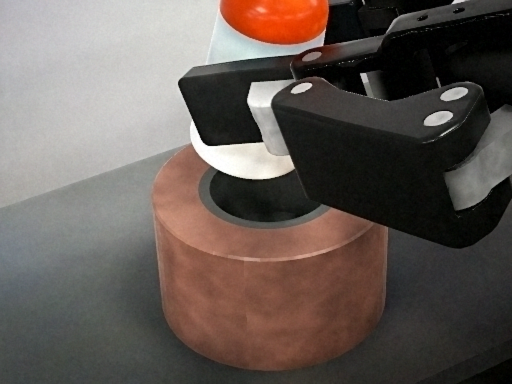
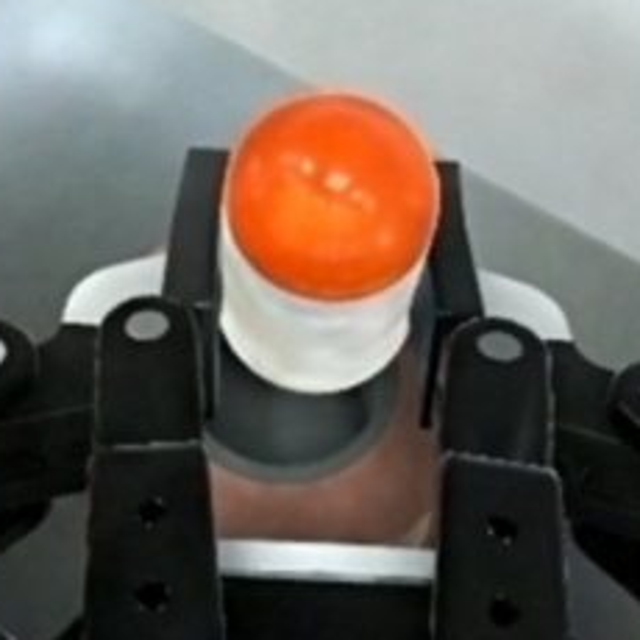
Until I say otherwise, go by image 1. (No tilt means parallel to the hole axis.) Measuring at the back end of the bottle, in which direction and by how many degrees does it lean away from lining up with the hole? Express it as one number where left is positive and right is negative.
-11°
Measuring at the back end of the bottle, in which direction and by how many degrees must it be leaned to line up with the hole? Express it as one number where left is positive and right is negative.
+11°
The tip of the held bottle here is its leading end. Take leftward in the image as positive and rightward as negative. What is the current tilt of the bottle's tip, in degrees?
11°
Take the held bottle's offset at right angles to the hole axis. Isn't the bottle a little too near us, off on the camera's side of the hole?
No
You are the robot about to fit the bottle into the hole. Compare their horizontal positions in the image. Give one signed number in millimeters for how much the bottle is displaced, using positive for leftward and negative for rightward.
+6 mm
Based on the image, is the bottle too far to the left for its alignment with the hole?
Yes
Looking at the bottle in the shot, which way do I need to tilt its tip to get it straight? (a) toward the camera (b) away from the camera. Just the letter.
a
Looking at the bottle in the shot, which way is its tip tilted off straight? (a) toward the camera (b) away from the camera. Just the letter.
b
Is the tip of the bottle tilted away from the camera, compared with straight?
Yes
